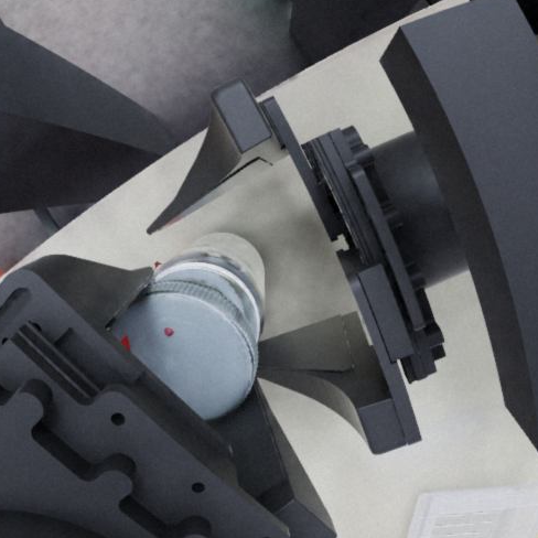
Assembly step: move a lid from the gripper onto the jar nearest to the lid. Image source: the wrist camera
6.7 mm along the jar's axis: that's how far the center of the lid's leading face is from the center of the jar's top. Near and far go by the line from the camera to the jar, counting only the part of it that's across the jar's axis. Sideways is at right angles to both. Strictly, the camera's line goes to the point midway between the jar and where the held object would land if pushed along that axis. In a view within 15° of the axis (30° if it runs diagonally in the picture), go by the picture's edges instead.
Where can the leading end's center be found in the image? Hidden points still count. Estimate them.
[184, 348]

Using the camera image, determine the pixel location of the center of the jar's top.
[195, 328]

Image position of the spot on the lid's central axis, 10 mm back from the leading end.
[176, 363]

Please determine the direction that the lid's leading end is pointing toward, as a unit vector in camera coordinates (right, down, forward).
[0.27, -0.45, 0.85]

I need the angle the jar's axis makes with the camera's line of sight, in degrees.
19

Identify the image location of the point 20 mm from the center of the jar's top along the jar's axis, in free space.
[185, 346]

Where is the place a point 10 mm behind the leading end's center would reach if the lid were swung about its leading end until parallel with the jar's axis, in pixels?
[179, 358]

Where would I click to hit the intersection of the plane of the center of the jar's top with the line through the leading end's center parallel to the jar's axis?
[187, 342]

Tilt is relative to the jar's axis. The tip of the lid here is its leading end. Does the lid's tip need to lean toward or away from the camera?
It needs to lean away from the camera.

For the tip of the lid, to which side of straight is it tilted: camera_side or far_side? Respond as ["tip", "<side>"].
["tip", "camera_side"]

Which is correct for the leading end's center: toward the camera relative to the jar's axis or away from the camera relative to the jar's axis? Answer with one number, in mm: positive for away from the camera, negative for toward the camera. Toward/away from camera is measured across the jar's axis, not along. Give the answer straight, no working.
+6

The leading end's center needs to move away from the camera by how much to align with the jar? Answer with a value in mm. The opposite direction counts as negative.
-6

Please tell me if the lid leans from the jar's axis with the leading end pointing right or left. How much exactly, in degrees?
1° right
